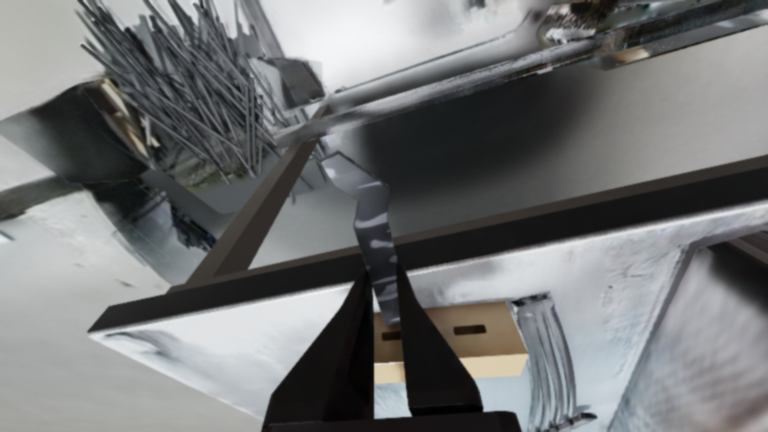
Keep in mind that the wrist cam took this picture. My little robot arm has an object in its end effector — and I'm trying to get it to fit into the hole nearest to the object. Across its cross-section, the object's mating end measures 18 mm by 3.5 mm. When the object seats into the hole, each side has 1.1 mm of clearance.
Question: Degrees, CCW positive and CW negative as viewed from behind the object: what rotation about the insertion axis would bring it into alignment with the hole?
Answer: -11.5°

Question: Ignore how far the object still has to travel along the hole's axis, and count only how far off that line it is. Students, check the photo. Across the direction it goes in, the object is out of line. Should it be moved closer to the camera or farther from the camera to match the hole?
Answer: Closer

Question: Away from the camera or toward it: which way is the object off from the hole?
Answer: away

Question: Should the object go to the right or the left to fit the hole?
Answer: It should go to the left.

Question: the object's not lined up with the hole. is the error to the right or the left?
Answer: to the right

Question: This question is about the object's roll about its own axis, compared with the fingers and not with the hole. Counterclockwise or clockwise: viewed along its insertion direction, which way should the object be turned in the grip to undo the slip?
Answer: It should be turned clockwise in the grip.
